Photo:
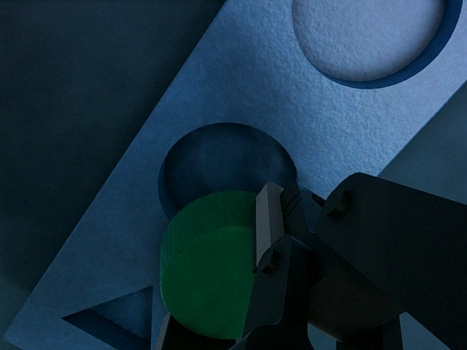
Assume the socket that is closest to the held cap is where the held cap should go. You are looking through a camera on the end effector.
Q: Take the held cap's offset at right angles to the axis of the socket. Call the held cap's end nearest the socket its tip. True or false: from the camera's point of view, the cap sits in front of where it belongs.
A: False
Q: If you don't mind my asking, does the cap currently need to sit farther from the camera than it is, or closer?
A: closer
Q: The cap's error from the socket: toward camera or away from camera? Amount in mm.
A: Away from camera, 16.7 mm.
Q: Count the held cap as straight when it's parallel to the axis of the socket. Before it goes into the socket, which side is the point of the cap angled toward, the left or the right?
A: It's angled toward the left.
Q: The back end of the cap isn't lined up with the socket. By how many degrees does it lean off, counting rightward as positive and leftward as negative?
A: +9°
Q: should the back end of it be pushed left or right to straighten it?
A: left
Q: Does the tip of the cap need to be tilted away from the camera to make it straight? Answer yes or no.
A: yes
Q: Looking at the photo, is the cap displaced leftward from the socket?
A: No
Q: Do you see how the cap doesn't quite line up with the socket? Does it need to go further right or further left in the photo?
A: It needs to go further left.
